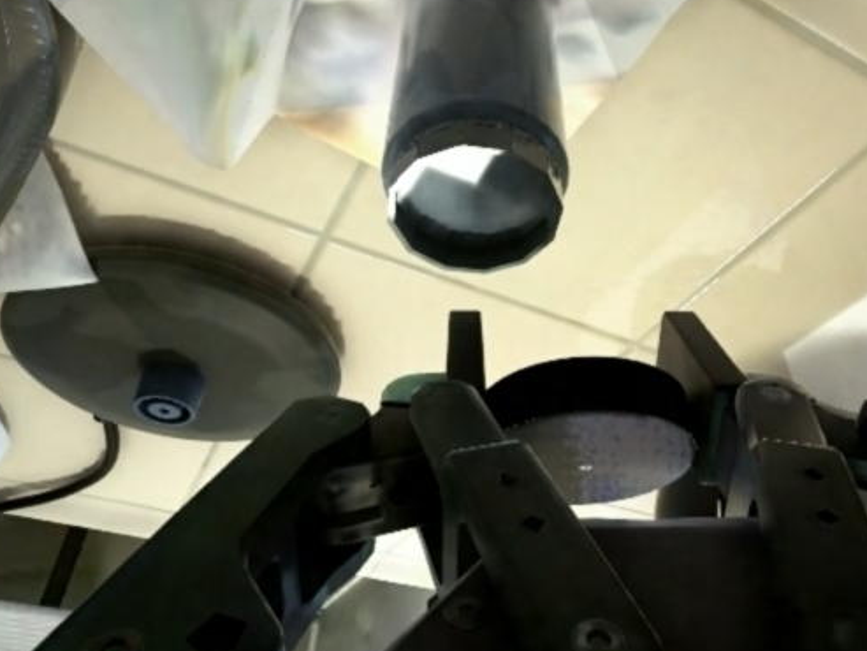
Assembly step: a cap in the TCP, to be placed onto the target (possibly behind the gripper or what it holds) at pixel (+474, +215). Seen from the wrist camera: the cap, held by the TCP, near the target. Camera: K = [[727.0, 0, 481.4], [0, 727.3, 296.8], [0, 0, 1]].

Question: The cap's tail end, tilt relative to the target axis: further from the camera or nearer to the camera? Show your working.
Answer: If it were straight, the cap would be seen about 60° from end-on
It's seen about 62° from end-on
Its tail end leans 62 - 60 = 2° further from the camera, so its leading end points nearer to the camera
=> Further

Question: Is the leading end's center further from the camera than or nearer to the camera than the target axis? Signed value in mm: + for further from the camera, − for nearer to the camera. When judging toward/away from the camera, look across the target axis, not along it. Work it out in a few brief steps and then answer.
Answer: Leading end at [579, 411], target at [474, 215]
Gap along the axis ≈ 35.0 mm
Pushed straight on, it lands at [568, 284]
Its miss has a component of 73.2 px further from the camera
Scale that way ≈ 2.99 px/mm
Offset = 73.2 / 2.99 = 24.5 mm
=> 24.5

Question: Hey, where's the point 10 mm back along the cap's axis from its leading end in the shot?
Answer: [584, 455]

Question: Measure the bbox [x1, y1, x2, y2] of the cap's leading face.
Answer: [474, 355, 686, 455]

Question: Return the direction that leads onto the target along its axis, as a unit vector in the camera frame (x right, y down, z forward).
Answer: [0.01, -0.77, 0.64]

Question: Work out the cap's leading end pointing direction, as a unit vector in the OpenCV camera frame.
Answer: [-0.01, -0.80, 0.60]

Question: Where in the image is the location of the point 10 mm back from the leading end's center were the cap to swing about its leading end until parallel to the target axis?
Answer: [583, 454]

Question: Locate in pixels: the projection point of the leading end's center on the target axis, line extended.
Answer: [472, 346]
